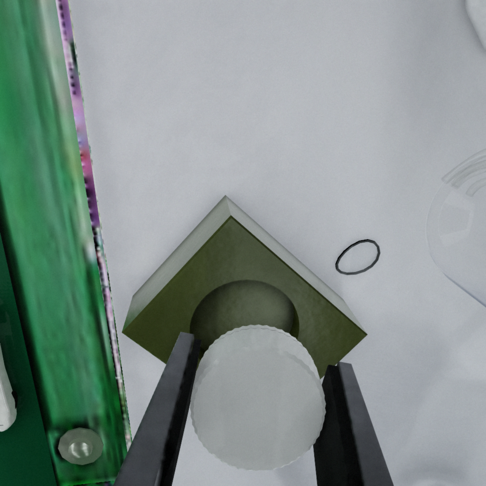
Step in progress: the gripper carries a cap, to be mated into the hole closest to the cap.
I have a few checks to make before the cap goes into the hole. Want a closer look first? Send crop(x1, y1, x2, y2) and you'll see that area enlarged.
crop(130, 216, 400, 486)
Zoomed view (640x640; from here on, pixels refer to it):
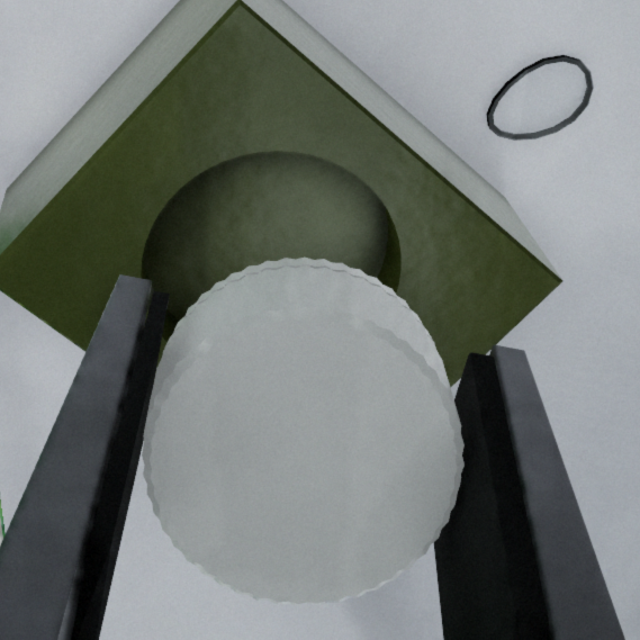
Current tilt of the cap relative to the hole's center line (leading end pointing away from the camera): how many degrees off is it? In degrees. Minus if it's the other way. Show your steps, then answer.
If it were straight, the cap would be seen about 35° from end-on
It's seen about 26° from end-on
Its tail end leans 35 - 26 = 9° towards the camera, so its leading end points away from the camera
So: 9
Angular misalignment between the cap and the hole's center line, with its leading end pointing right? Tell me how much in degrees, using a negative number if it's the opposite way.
4
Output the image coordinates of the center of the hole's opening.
(272, 272)
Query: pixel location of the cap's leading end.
(299, 393)
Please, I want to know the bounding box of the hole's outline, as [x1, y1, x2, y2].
[140, 150, 401, 384]
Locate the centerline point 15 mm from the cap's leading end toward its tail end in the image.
(302, 449)
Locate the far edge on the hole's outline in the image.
(294, 381)
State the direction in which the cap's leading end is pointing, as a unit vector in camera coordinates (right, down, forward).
[0.01, -0.16, 0.99]
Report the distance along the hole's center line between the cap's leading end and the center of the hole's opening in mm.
33.6 mm
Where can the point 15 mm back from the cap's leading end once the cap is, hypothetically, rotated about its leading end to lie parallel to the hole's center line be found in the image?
(314, 465)
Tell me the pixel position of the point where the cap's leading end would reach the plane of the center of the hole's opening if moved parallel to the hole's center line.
(274, 271)
